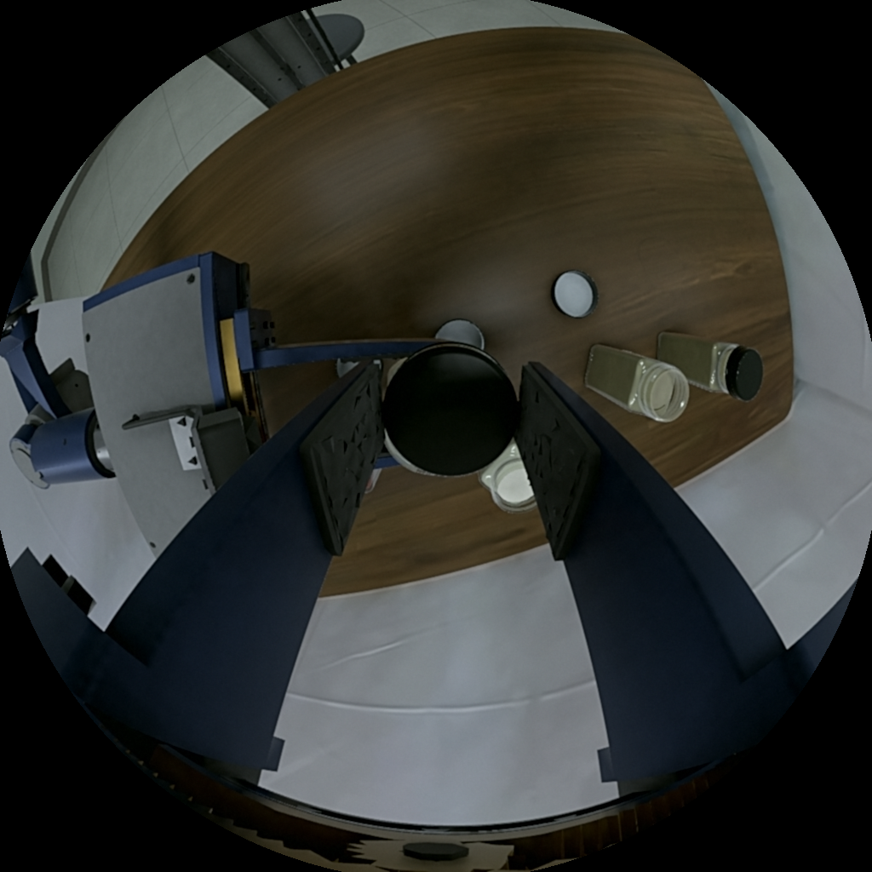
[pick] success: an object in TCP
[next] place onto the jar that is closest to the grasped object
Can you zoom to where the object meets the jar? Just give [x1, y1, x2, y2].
[330, 280, 570, 520]
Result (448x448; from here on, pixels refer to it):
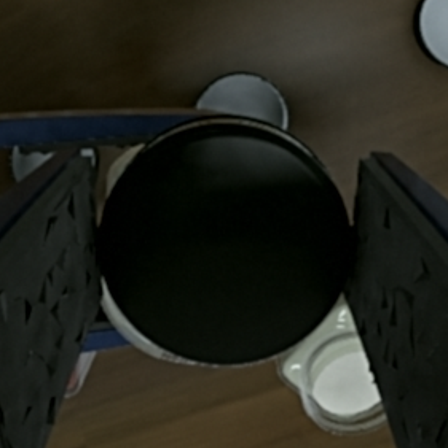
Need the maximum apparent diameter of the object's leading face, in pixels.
235
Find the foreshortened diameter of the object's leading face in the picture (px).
226
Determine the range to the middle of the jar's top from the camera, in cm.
10.6 cm
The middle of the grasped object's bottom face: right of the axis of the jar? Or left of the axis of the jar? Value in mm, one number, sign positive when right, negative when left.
5.1
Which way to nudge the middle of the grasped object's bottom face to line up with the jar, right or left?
Left
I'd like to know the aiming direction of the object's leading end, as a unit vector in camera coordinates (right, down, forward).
[0.06, -0.35, 0.94]
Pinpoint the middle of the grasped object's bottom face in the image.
(225, 233)
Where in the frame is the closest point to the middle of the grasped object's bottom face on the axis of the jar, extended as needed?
(190, 286)
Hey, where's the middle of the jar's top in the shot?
(191, 280)
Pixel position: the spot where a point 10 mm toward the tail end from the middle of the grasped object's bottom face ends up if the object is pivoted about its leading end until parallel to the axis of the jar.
(225, 250)
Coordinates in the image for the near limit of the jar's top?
(201, 185)
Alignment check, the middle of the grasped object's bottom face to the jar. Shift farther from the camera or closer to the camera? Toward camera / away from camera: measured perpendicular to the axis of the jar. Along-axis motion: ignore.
Farther
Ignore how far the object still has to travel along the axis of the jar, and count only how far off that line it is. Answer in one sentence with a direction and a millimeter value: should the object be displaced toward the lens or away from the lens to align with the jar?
It should be displaced 10.6 mm away from the lens.
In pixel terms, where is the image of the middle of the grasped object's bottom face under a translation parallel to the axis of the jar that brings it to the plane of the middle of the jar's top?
(225, 228)
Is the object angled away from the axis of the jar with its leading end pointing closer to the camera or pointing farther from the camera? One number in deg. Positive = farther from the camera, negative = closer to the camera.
1
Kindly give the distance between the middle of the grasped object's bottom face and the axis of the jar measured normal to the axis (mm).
11.7
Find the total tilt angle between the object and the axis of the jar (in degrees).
1
